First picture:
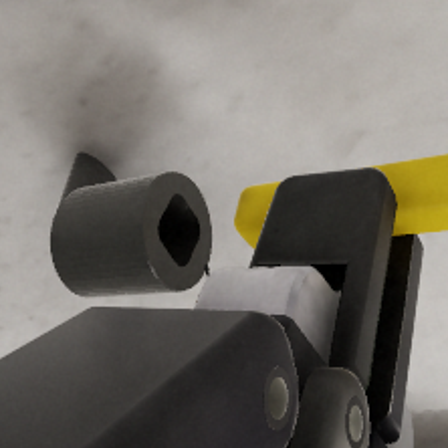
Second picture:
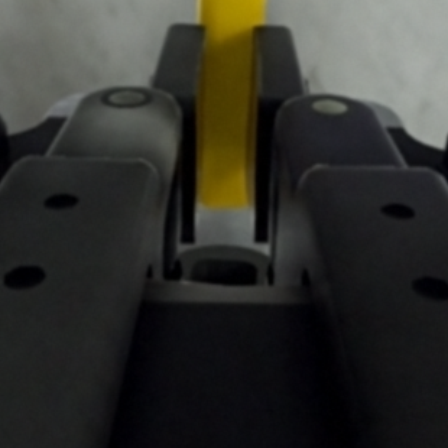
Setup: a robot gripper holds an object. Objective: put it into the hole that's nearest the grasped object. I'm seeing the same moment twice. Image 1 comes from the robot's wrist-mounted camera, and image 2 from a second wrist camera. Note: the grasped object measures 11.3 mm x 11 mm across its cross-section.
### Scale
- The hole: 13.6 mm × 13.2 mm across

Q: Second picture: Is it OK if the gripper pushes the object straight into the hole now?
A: Not yet. Roll the object 11 deg clockwise, as seen from its tail end. Then slide it straight in.

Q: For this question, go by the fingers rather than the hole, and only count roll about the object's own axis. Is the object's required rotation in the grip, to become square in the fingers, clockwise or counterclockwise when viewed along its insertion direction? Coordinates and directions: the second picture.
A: Clockwise

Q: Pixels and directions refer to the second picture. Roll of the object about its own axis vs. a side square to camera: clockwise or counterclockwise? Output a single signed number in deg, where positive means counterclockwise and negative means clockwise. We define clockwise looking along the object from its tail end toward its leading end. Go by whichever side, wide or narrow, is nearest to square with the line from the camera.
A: 7
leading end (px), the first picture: (244, 219)
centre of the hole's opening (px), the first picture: (180, 229)
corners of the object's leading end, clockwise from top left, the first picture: (237, 184), (259, 211), (251, 254), (227, 227)
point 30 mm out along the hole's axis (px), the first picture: (301, 214)
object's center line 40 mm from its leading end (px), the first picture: (436, 193)
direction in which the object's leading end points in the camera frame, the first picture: [-0.84, 0.22, 0.49]
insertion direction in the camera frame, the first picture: [-0.84, 0.22, 0.50]
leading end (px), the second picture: (223, 200)
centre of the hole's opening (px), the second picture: (223, 277)
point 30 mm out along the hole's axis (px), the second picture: (228, 136)
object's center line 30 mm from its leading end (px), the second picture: (229, 46)
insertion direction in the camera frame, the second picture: [-0.04, 0.94, 0.35]
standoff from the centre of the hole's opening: 16.8 mm
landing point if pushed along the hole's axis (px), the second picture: (221, 276)
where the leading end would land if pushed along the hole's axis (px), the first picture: (179, 227)

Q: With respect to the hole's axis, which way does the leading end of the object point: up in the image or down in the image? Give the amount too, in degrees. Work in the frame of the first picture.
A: 0 deg
